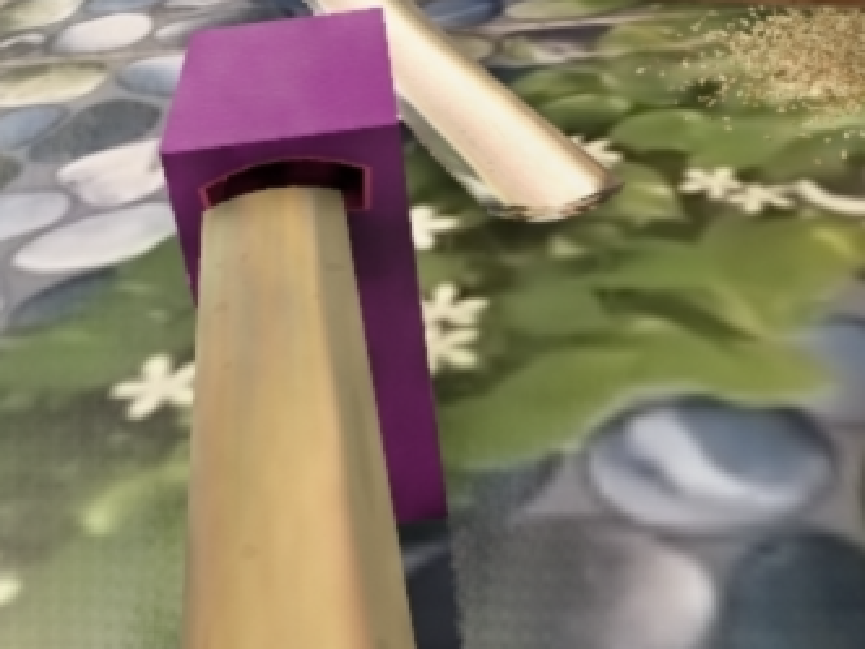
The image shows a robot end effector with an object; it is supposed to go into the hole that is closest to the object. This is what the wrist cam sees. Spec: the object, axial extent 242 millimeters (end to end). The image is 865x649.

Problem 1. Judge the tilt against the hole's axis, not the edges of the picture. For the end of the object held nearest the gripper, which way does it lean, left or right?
right
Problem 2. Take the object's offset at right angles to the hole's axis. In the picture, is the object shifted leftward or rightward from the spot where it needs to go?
It's shifted leftward.
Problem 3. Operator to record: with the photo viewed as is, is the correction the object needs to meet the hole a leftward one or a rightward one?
Rightward
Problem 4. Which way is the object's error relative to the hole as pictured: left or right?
Left
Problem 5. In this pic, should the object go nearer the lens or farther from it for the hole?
Nearer
